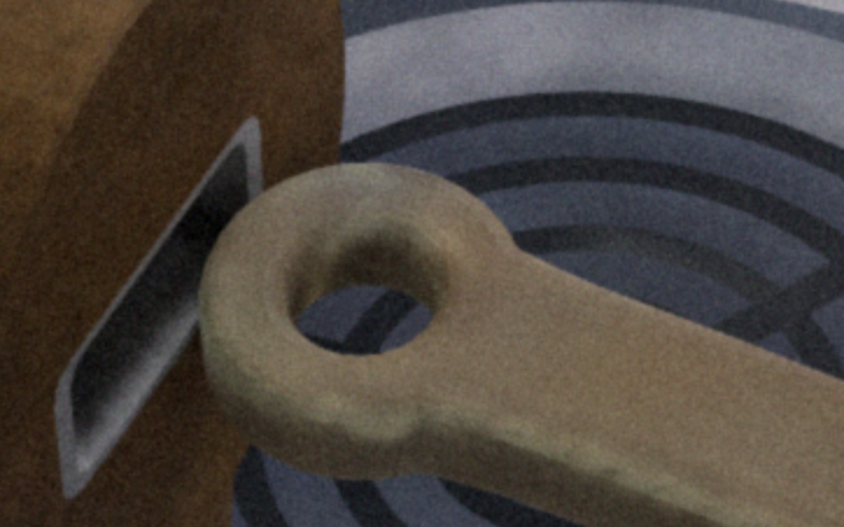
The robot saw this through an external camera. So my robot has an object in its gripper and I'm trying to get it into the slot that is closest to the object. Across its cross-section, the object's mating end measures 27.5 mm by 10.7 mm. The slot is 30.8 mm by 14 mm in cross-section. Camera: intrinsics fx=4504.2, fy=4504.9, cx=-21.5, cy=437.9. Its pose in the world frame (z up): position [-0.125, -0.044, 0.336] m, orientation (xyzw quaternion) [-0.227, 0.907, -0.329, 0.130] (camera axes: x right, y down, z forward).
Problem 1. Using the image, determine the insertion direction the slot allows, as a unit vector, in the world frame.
[1.00, 0.00, 0.00]
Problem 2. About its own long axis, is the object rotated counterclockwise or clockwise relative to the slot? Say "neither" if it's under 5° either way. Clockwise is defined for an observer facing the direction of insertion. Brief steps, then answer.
Across its leading end, its midline runs from (185, 314) to (252, 210)
Matched to the slot, that would run from (185, 308) to (252, 215)
So it's rolled about 7° counterclockwise
Final answer: Counterclockwise
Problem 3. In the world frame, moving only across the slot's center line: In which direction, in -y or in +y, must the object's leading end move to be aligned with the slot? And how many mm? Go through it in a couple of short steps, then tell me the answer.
Move down in the image ≈ 5.2 mm, along [0.00, 0.78, -0.63]
Move away from the camera ≈ -7.1 mm, along [0.00, -0.63, -0.78]
y: 5.2 × 0.78 + -7.1 × -0.63 = 8.5 mm
Final answer: 8.5 mm +y
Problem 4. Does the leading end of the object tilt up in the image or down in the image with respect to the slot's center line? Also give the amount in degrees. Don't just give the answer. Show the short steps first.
Leading end at (219, 262)
50 mm back along its center line: (758, 481)
If it were straight, that would be at (762, 453)
The difference has a component of 27.1 px down in the image
At about 12.28 px/mm, that's 27.1 / 12.28 = 2.2 mm
Its tail end leans asin(2.2 / 50) = 3° that way, so its leading end points up in the image
Final answer: 3° up
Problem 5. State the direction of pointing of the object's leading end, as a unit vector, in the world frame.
[1.00, 0.00, 0.06]
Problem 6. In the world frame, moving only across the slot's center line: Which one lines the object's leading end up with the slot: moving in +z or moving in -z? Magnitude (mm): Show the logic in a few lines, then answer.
Move down in the image ≈ 5.2 mm, along [0.00, 0.78, -0.63]
Move away from the camera ≈ -7.1 mm, along [0.00, -0.63, -0.78]
z: 5.2 × -0.63 + -7.1 × -0.78 = 2.3 mm
Final answer: 2.3 mm +z
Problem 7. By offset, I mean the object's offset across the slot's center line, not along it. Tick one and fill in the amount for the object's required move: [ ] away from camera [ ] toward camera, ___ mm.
Toward camera, 7.1 mm
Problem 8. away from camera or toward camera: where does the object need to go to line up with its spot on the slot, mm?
toward camera, 7.1 mm
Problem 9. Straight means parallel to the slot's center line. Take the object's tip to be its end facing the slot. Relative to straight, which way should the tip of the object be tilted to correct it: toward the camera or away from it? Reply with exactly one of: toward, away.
away
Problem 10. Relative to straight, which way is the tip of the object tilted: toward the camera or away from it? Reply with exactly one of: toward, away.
toward
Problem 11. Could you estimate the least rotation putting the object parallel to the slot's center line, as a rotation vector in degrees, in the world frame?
[0, 4, 0]
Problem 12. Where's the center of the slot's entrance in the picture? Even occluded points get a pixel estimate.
(162, 306)
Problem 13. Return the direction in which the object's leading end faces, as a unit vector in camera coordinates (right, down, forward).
[-0.86, -0.37, 0.34]
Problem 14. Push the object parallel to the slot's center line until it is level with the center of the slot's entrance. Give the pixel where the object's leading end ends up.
(211, 259)
